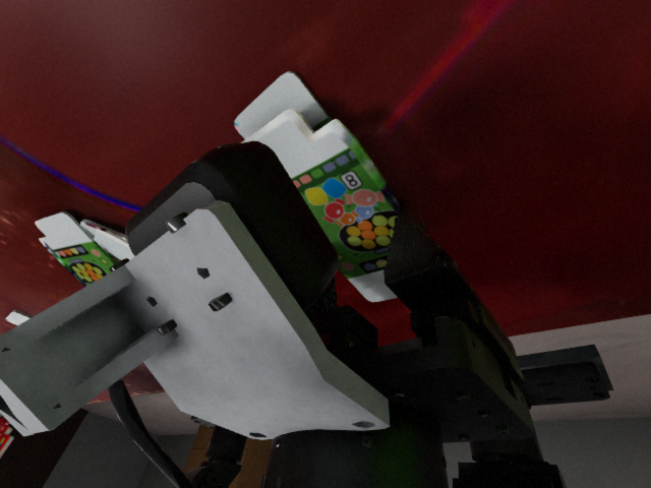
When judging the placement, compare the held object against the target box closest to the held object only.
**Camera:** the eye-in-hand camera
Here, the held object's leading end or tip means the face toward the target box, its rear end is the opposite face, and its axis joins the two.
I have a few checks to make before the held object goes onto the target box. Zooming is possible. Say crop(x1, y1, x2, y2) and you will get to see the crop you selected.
crop(190, 0, 540, 350)
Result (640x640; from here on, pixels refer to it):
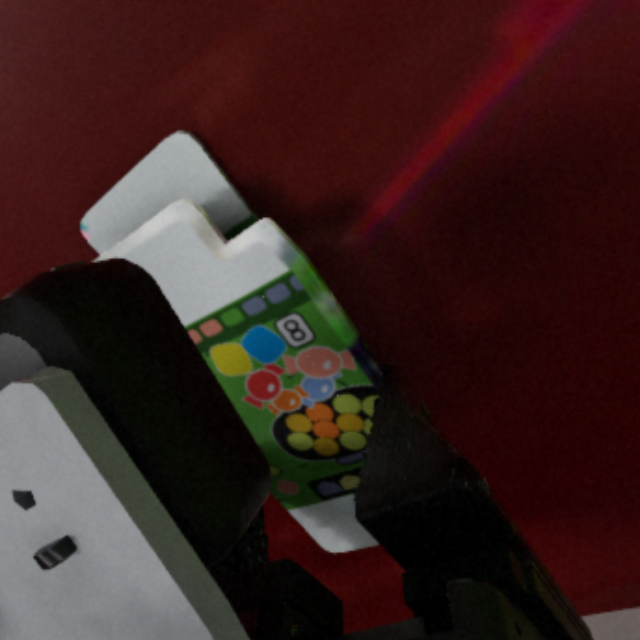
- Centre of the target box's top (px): [253, 359]
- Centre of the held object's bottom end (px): [293, 404]
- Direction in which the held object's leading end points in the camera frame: [0.27, -0.69, 0.68]

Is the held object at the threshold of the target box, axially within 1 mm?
No
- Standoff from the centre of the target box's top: 2.1 cm
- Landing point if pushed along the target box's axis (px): [298, 362]
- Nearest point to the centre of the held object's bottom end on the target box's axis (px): [245, 400]

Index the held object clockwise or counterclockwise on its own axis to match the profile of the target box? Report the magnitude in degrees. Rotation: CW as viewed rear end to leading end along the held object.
Clockwise, 1 degree

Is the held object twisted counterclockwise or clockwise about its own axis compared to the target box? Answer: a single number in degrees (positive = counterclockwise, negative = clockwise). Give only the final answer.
1

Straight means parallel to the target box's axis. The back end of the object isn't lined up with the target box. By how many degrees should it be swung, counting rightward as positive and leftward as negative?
+8°

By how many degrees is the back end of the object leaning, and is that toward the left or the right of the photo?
8°, toward the left.
